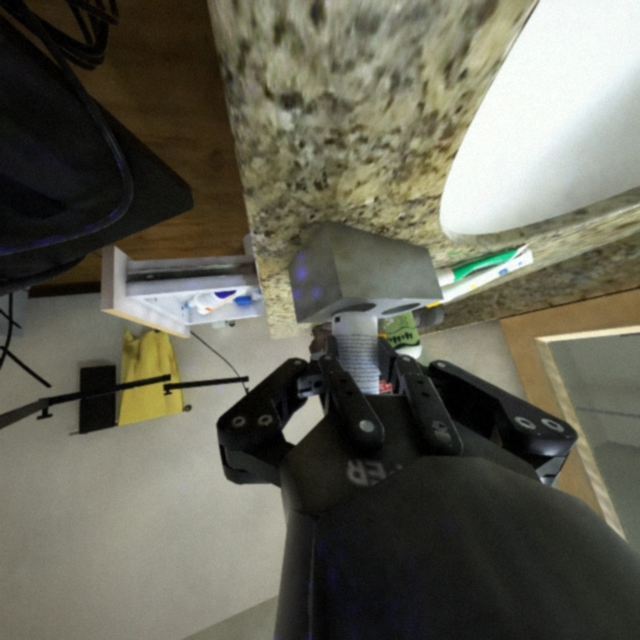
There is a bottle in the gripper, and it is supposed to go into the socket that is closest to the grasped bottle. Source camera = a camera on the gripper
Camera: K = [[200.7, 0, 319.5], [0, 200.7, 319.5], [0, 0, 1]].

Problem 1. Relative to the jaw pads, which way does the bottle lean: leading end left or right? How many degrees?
0°
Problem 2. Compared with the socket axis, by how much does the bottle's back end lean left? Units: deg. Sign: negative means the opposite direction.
12
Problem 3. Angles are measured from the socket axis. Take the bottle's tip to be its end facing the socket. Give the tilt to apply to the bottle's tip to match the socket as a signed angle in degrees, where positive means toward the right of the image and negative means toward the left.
-12°
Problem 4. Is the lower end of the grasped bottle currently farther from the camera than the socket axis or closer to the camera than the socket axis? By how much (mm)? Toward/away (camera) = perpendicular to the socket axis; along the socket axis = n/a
Hard to tell from this view: probably between 5.0 mm closer and 13.0 mm farther. I'd look again from closer, or from another side.
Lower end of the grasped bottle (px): (354, 315)
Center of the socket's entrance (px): (353, 310)
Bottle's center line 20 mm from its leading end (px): (354, 338)
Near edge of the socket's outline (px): (351, 305)
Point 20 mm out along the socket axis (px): (358, 333)
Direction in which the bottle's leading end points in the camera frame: [0.02, -0.99, 0.17]
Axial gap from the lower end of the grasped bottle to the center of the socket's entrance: 4.6 mm
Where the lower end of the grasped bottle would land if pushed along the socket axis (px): (353, 310)
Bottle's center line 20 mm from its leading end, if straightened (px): (359, 337)
